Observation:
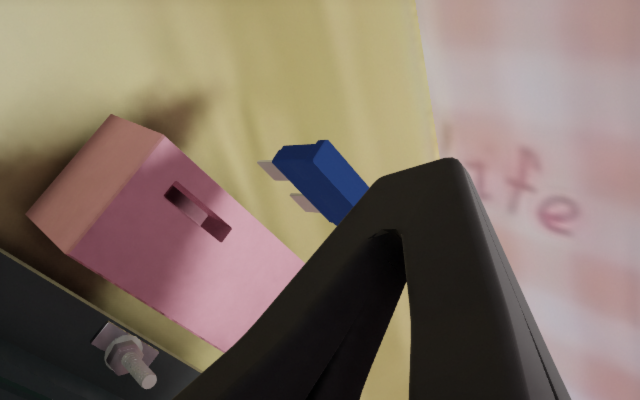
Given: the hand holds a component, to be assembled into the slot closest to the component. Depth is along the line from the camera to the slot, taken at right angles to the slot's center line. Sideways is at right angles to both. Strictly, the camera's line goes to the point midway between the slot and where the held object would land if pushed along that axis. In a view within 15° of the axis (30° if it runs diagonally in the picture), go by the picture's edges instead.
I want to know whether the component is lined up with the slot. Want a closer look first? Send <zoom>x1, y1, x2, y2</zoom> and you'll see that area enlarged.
<zoom>100, 0, 380, 280</zoom>
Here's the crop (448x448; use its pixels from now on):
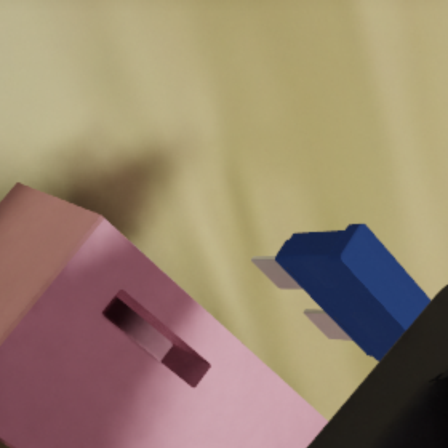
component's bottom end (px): [292, 299]
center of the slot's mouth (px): [159, 340]
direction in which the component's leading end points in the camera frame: [-0.66, -0.04, 0.75]
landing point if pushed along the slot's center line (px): [168, 249]
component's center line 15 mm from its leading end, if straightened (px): [382, 335]

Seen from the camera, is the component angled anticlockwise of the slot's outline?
No

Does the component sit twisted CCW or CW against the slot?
It sits twisted 2° CW.

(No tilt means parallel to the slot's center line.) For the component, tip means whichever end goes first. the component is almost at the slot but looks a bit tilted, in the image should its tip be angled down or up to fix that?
its tip should be angled up.

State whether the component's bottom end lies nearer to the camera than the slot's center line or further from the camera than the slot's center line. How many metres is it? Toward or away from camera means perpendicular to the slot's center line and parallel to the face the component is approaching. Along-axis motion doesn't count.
nearer, 0.0049 m

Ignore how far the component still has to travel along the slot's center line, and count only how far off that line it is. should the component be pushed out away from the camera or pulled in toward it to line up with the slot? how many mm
pushed out away from the camera, 4.9 mm
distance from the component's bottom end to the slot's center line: 0.0124 m
